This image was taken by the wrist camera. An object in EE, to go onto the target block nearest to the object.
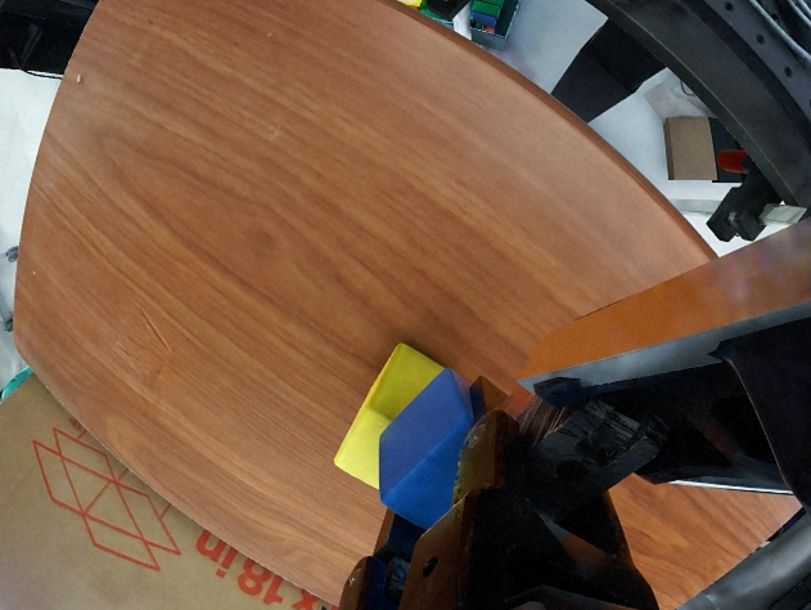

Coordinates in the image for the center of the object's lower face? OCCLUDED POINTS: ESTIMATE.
[448, 429]
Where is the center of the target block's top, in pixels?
[385, 459]
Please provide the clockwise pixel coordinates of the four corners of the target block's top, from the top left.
[365, 406], [445, 451], [403, 504], [331, 465]
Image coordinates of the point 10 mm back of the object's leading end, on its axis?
[453, 448]
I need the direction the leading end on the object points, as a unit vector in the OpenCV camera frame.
[-0.17, -0.36, 0.92]
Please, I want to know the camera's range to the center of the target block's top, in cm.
13.6 cm
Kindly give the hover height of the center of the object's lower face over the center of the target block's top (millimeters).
4.4
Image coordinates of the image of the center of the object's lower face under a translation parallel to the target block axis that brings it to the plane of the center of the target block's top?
[449, 422]
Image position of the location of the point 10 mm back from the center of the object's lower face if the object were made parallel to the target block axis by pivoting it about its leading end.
[445, 449]
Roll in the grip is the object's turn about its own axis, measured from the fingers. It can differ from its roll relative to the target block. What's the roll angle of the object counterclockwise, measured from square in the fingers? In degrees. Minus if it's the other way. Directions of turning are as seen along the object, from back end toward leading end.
-8
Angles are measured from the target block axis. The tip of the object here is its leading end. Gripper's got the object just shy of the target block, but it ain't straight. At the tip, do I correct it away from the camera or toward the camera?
Toward
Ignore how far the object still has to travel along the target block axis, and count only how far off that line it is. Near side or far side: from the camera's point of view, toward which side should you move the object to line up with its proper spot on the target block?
Far side
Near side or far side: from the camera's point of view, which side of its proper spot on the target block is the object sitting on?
Near side
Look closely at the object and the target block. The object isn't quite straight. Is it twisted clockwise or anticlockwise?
clockwise
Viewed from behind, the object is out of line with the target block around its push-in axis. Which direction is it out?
Clockwise
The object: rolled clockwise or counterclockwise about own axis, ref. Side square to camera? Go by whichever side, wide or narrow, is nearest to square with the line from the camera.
Counterclockwise
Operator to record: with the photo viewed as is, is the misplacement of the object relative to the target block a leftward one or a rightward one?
Rightward
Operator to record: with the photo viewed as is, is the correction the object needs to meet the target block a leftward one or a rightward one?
Leftward
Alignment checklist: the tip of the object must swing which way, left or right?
right
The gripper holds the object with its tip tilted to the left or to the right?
The tip is tilted to the left.
